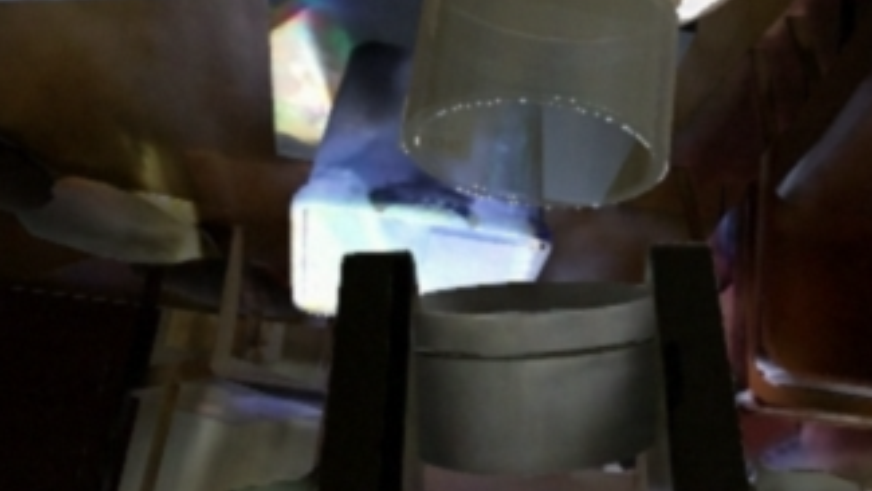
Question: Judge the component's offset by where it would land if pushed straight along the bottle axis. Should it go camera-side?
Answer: Yes.

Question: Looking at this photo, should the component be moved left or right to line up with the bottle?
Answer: It should be moved left.

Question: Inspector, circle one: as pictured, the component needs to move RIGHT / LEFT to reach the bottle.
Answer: Left

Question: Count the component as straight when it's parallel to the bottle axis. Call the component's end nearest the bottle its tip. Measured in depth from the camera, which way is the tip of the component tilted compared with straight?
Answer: Toward the camera

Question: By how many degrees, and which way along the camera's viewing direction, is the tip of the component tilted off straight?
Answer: 26° toward the camera

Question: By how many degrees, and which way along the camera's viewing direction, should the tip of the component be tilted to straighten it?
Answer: 26° away from the camera

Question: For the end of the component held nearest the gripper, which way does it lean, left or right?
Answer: right
